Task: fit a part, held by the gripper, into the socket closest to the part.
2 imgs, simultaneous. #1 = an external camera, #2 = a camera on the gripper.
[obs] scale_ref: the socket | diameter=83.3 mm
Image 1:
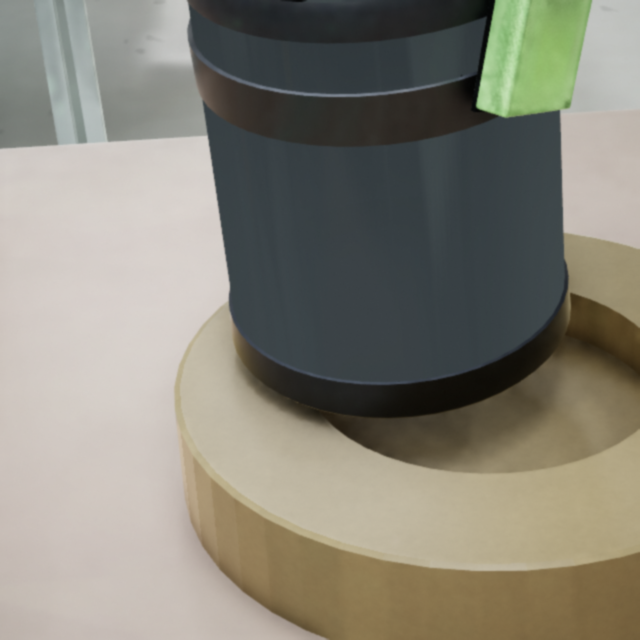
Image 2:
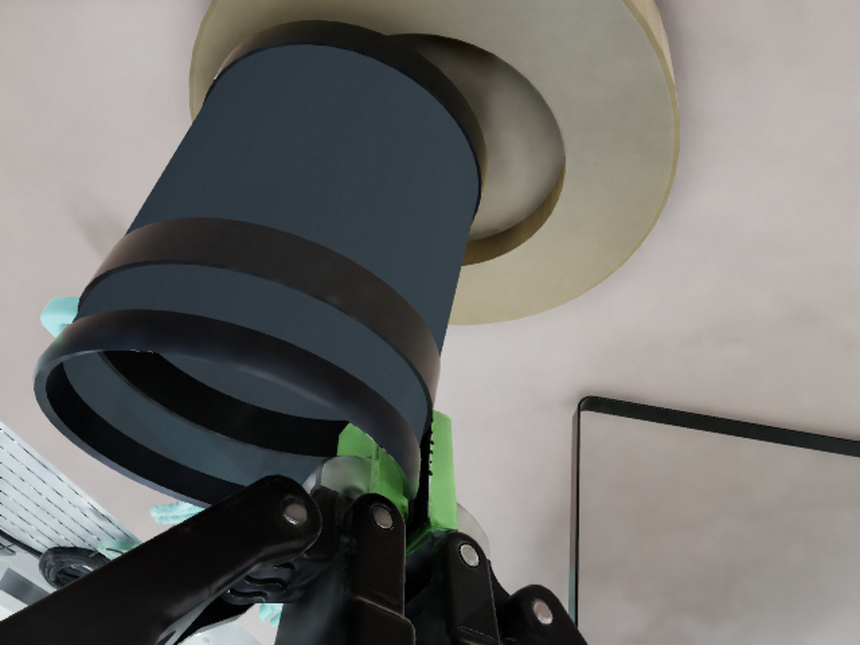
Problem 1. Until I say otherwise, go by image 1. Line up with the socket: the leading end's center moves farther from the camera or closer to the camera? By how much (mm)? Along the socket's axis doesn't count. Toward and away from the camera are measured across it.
Closer, 11.6 mm
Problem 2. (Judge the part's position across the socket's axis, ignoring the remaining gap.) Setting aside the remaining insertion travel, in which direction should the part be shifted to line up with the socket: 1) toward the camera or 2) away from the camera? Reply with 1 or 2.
1
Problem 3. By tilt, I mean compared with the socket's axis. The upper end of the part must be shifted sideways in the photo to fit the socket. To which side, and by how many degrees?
Right, 3°
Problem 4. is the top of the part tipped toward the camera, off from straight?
yes
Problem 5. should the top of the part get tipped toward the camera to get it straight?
no
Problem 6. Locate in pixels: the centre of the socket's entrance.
(484, 367)
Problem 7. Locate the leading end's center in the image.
(399, 315)
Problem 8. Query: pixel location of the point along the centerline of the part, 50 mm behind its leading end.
(383, 131)
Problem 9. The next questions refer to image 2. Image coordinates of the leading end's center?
(349, 150)
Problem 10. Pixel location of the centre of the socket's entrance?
(425, 167)
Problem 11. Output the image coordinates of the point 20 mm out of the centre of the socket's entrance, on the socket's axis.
(414, 209)
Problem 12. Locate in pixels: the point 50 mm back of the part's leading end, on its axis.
(297, 281)
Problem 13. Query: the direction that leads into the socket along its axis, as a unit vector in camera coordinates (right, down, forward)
[0.15, -0.75, 0.65]
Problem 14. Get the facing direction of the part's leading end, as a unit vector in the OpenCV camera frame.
[0.19, -0.79, 0.58]
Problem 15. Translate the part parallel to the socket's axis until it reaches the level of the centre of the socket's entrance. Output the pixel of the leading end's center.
(355, 135)
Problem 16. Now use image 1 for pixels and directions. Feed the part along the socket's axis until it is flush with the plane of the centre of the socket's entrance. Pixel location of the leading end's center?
(400, 342)
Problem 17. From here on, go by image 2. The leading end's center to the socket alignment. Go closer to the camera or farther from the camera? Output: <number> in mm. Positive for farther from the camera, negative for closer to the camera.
2.6
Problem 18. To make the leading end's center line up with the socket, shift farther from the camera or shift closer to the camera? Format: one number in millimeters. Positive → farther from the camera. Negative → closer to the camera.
2.6
